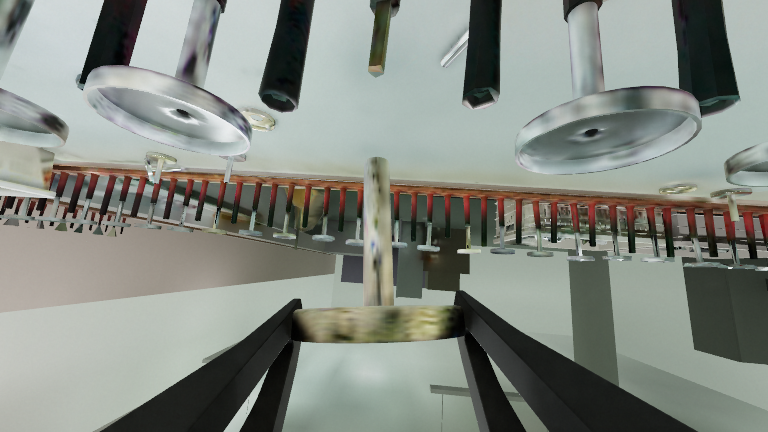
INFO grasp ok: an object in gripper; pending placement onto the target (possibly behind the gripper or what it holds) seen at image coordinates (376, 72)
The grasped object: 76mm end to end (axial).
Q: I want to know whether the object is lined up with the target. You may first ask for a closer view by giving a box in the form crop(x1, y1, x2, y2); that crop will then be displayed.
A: crop(310, 60, 500, 250)
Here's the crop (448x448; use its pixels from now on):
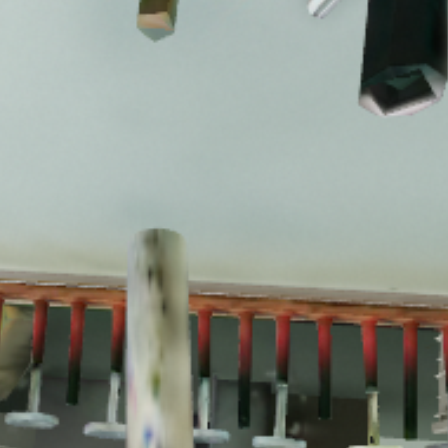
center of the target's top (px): (155,28)
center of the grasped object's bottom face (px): (156,245)
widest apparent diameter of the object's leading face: 60 px
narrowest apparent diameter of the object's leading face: 32 px
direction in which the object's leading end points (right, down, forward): [-0.02, -0.94, 0.35]
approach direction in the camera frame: [0.07, -0.98, 0.19]
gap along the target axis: 46.1 mm
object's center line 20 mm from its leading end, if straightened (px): (149,338)
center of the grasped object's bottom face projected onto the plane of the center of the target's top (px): (173,48)
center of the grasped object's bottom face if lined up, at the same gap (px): (137,232)
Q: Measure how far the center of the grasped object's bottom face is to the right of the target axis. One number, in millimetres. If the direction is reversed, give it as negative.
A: 4.1
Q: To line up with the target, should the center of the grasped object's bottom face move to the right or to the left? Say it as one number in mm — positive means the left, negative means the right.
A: 4.1
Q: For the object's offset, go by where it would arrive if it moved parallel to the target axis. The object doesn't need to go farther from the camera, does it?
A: No, it doesn't.
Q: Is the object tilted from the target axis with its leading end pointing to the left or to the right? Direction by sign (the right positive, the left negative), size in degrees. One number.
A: -5
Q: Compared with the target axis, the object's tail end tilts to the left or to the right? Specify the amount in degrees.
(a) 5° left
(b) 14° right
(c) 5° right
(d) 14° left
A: c
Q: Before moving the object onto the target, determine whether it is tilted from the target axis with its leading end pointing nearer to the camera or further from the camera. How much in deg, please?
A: 10° further
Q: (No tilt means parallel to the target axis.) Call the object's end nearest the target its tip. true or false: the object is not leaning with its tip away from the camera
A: false
